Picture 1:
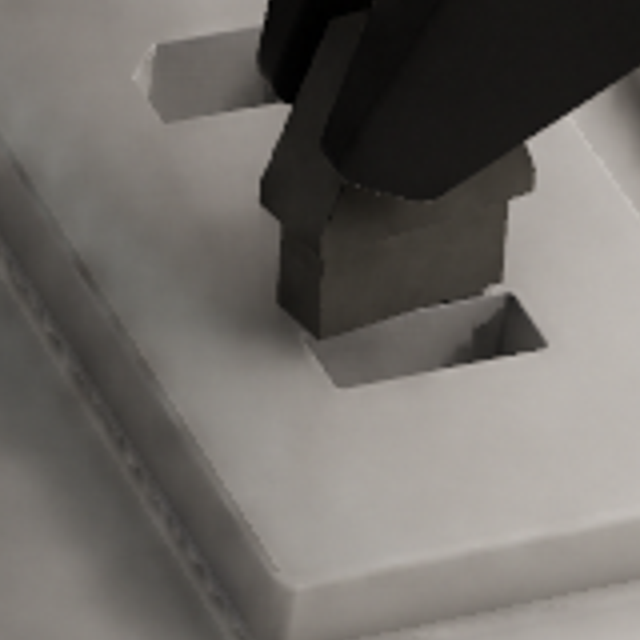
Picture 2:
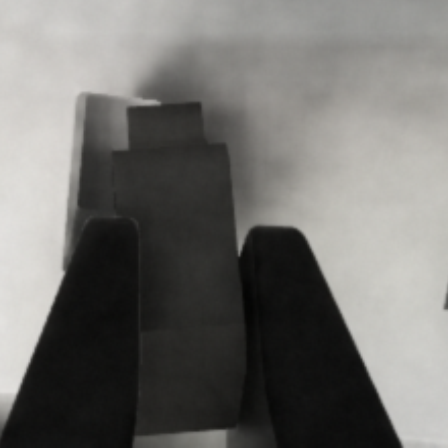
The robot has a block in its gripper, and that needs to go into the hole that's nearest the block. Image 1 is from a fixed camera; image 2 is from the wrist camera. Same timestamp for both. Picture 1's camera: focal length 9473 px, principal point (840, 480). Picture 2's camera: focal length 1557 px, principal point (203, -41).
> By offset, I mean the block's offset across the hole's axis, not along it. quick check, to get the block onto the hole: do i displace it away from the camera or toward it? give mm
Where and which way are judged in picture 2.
away from the camera, 1 mm
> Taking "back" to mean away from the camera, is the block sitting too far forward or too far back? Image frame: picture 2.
too far forward
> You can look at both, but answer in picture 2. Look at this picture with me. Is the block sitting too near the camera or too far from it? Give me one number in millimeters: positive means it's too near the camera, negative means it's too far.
+1 mm
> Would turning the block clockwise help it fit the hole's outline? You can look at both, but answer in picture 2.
Yes.
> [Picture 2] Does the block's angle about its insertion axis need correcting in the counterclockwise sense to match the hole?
No.
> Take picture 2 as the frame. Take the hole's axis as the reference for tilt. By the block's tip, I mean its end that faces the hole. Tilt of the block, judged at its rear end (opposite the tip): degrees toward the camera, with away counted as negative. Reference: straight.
2°
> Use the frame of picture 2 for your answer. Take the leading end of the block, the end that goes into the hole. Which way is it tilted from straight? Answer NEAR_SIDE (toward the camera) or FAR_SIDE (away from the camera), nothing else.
FAR_SIDE
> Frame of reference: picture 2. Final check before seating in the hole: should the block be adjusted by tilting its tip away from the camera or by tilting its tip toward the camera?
It should be adjusted by tilting its tip 2° toward the camera.
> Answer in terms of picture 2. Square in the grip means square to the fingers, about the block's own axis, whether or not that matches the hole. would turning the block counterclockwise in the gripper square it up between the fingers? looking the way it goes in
no
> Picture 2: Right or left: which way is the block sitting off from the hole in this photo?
right
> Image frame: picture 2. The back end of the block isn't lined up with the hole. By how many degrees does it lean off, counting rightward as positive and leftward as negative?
+7°
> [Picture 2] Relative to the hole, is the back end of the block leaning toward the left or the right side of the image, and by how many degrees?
Toward the right side, 7 degrees
